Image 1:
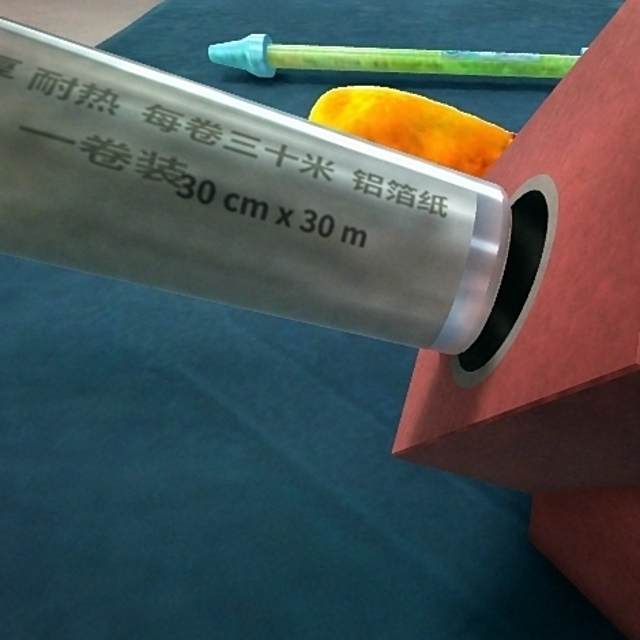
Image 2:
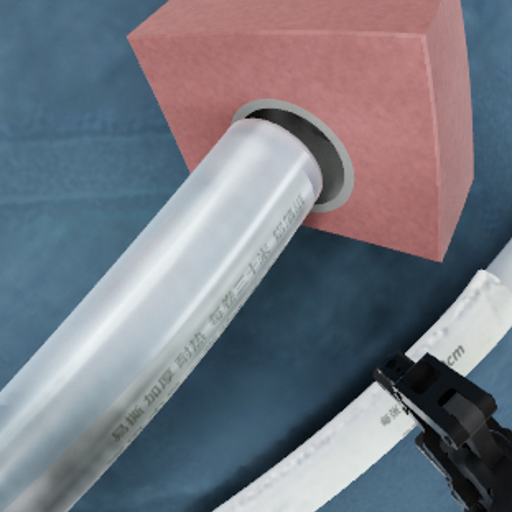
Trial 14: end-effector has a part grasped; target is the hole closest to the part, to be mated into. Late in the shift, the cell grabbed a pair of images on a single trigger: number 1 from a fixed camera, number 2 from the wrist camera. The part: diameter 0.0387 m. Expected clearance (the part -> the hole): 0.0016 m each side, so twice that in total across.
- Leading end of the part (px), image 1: (481, 272)
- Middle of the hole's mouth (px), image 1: (498, 279)
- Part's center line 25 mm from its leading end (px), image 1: (368, 240)
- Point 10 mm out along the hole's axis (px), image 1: (456, 262)
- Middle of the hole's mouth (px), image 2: (290, 158)
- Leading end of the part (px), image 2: (276, 158)
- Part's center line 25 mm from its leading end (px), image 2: (238, 210)
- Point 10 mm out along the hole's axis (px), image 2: (276, 177)
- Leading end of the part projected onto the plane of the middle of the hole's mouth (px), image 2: (280, 153)
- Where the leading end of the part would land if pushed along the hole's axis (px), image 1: (493, 277)
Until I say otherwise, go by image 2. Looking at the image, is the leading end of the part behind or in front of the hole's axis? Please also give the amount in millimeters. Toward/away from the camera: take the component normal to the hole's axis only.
Behind, 0.7 mm
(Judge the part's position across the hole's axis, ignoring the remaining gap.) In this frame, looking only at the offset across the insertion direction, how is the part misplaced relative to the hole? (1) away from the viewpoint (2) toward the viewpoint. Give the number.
1
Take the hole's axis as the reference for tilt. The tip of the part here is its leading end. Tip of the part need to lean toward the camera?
No
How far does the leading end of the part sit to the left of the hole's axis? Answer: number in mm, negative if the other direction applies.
3.8
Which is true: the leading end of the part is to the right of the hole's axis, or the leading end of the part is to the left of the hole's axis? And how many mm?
Left, 3.8 mm
